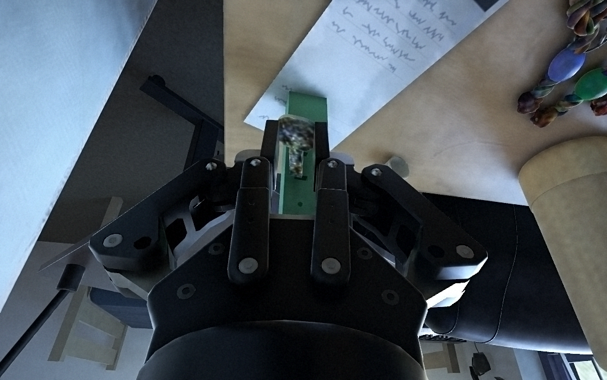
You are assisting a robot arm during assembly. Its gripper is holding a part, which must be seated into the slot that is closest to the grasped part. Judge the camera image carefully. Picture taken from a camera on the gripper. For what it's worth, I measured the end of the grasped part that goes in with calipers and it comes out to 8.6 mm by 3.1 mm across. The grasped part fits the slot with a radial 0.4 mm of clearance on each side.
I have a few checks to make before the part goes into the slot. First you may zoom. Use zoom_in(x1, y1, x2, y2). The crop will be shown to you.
zoom_in(250, 100, 350, 200)
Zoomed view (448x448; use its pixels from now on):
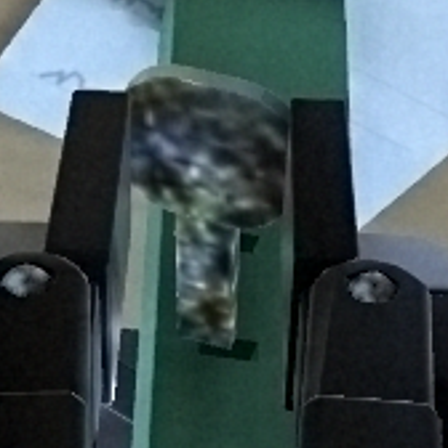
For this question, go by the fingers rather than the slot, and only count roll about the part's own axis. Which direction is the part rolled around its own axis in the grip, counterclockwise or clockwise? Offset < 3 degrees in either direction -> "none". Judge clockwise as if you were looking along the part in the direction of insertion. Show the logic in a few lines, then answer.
Across its leading end, its midline runs from (180, 329) to (233, 342)
Square in the fingers, that would run from (178, 334) to (234, 336)
So it's rolled about 14° clockwise
So: Clockwise
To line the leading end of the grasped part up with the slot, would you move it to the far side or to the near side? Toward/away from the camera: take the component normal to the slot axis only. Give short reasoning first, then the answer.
Leading end at (206, 335), slot at (228, 347)
Gap along the axis ≈ 2.7 mm
Pushed straight in, it lands at (203, 345)
Its miss has a component of 6.4 px to the near side
Scale that way ≈ 5.21 px/mm
Offset = 6.4 / 5.21 = 1.2 mm
So: Far side
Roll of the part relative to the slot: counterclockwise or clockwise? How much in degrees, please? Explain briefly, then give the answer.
Across its leading end, its midline runs from (180, 329) to (233, 342)
Matched to the slot, that would run from (178, 334) to (234, 336)
So it's rolled about 15° clockwise
So: Clockwise, 15 degrees
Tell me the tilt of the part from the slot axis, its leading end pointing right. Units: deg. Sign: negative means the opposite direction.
11
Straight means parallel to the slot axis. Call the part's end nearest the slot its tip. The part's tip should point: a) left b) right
a
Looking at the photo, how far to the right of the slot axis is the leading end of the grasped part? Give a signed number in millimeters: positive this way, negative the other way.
-3.8
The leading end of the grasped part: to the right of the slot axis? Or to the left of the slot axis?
Left
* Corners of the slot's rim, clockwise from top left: (199, 333), (258, 341), (258, 362), (198, 354)
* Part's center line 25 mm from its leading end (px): (208, 230)
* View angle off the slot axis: 36 degrees
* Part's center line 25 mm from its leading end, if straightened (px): (243, 234)
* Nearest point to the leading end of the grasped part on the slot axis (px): (232, 338)
